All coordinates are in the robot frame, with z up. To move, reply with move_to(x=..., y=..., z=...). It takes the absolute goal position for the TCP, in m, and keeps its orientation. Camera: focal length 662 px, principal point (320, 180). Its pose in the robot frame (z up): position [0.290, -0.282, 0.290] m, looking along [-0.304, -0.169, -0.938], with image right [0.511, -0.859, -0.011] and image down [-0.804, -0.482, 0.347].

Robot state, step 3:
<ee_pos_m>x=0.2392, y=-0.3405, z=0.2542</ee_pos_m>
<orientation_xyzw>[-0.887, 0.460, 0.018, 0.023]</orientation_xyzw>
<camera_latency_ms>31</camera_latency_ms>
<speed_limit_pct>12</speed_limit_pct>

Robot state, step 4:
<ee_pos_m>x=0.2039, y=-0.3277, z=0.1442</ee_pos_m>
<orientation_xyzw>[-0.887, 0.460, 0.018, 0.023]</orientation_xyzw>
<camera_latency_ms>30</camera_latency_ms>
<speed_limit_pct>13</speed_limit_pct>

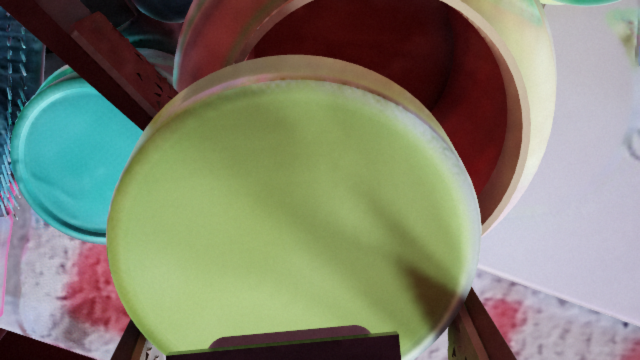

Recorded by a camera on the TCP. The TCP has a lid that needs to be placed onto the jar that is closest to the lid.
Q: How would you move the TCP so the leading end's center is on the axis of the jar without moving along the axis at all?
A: move_to(x=0.2291, y=-0.3348, z=0.1442)

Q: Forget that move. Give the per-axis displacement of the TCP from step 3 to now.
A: x=-0.0353, y=0.0128, z=-0.1100

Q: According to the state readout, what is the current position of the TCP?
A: x=0.2039, y=-0.3277, z=0.1442
